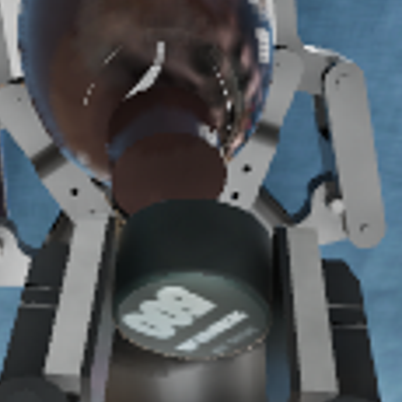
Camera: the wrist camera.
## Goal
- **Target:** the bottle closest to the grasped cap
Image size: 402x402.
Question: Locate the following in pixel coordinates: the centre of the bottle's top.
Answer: (169, 180)
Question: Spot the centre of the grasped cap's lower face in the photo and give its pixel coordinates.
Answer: (194, 246)
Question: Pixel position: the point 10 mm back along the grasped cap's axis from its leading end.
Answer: (192, 292)
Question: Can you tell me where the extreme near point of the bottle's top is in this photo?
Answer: (160, 132)
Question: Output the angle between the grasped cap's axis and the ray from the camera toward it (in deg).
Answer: 54
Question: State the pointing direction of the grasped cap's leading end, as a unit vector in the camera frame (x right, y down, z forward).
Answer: [0.06, -0.80, 0.60]
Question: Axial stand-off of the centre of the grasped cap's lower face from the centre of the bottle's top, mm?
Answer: 24.7 mm
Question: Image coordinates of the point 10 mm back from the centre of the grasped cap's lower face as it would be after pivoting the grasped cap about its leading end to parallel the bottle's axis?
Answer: (202, 285)
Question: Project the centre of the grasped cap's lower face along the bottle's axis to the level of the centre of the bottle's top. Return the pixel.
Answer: (178, 164)
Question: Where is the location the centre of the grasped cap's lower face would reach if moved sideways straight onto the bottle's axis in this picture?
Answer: (183, 262)
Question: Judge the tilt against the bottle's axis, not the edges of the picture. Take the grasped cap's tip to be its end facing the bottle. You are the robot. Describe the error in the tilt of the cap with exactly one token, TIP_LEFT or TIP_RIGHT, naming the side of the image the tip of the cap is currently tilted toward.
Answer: TIP_RIGHT
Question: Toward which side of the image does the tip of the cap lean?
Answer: Right
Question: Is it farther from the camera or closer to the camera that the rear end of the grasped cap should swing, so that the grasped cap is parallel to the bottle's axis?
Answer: closer
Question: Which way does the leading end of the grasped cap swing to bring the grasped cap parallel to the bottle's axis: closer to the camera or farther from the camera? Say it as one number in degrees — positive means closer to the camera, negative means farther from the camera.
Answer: -10
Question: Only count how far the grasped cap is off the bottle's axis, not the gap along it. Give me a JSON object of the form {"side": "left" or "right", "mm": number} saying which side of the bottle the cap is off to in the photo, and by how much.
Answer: {"side": "right", "mm": 2.5}
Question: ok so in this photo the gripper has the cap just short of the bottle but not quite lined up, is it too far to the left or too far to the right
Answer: too far to the right
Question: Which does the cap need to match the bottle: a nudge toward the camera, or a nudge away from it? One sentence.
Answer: It needs a nudge away from the camera.
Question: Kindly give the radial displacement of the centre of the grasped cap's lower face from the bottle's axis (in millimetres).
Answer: 4.4
